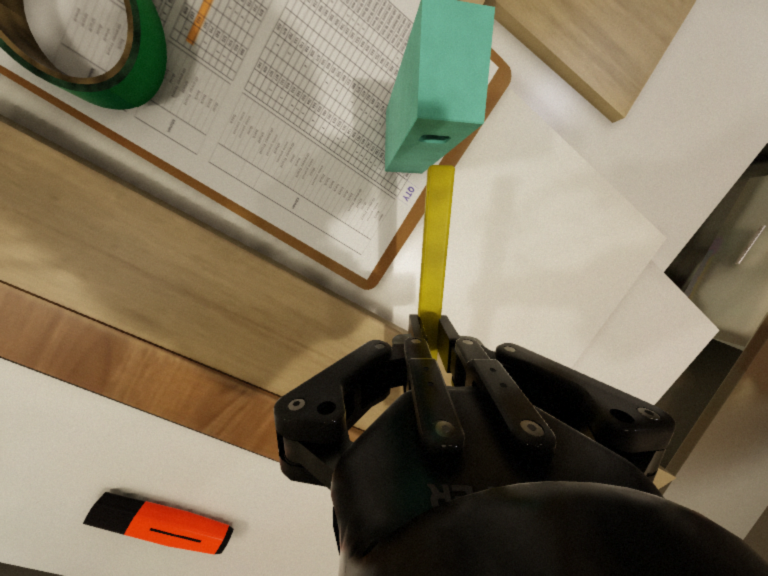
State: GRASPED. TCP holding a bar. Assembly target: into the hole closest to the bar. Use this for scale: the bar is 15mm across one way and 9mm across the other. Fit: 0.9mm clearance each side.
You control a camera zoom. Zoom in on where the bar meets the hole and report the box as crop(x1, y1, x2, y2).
crop(350, 100, 510, 260)
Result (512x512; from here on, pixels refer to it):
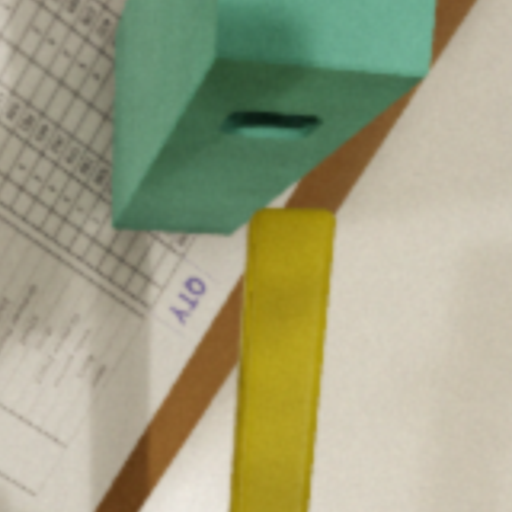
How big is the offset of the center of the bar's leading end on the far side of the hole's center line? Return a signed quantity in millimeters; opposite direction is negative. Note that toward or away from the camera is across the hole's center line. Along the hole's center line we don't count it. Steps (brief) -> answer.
Leading end at x=291, y=210, hole at x=270, y=125
Gap along the axis ≈ 13.4 mm
Pushed straight in, it lands at x=297, y=128
Its miss has a component of 3.9 px away from the camera
Scale that way ≈ 2.19 px/mm
Offset = 3.9 / 2.19 = 1.8 mm
=> +1.8
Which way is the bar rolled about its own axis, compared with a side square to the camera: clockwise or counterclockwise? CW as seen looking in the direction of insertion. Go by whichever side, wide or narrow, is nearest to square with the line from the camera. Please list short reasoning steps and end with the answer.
Across its leading end, its midline runs from x=251, y=210 to x=332, y=211
Square to the camera, that would run from x=250, y=211 to x=334, y=210
So it's rolled about 10° clockwise
=> Clockwise
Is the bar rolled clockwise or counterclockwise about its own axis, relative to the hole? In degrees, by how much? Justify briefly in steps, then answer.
Across its leading end, its midline runs from x=251, y=210 to x=332, y=211
Matched to the hole, that would run from x=252, y=208 to x=330, y=213
So it's rolled about 10° counterclockwise
=> Counterclockwise, 10°
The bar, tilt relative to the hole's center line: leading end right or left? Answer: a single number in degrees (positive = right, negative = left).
+1
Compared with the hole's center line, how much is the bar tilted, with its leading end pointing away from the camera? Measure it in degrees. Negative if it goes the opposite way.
-3
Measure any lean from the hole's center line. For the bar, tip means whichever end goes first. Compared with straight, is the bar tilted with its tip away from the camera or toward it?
It's tilted with its tip toward the camera.
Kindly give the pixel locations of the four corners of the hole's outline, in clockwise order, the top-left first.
x=232, y=109, x=328, y=117, x=303, y=140, x=214, y=133
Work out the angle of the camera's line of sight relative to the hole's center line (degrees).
71°
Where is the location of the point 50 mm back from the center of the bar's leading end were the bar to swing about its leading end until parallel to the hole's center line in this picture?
x=273, y=493
